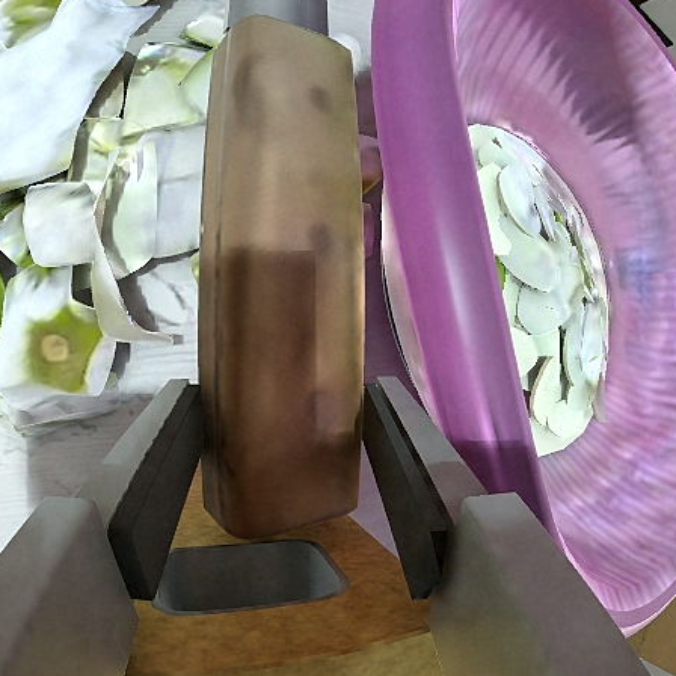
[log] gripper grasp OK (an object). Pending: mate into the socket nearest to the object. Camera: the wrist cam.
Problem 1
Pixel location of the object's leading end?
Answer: (279, 511)

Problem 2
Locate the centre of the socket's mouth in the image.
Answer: (245, 572)

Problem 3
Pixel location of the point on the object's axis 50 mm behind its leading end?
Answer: (278, 276)

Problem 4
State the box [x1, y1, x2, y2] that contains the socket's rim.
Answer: [157, 538, 350, 613]

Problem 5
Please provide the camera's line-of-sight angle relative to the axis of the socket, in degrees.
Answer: 61.0 deg

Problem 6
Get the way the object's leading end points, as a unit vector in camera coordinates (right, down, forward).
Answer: [0.00, 0.99, 0.16]

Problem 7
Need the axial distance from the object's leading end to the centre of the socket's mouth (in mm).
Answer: 6 mm

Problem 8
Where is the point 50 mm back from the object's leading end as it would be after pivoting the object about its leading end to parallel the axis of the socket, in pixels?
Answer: (280, 279)

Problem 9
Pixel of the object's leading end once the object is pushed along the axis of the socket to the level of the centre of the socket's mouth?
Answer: (280, 534)

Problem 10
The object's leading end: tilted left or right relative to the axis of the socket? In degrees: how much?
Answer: Right, 0.5 deg

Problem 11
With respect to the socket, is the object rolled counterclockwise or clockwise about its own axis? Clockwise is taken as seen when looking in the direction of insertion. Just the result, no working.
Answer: Counterclockwise

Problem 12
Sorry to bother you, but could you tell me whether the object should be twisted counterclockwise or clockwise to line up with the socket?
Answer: Clockwise

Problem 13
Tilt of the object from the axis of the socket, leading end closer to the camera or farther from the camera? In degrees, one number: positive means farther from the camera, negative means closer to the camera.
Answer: 3.4

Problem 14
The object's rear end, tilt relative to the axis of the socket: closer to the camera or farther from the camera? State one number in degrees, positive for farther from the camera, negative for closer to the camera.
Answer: -3.4

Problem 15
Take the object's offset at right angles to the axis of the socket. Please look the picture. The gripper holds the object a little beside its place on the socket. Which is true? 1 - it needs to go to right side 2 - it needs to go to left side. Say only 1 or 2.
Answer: 2

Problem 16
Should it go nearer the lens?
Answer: Yes

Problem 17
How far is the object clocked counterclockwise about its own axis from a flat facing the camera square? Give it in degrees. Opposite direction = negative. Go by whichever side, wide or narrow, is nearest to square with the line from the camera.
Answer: 28.4

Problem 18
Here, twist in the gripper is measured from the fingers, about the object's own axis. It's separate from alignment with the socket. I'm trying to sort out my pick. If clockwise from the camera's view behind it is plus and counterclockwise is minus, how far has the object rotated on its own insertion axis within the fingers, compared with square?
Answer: -29.9°

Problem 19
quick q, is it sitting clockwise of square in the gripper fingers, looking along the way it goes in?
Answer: no
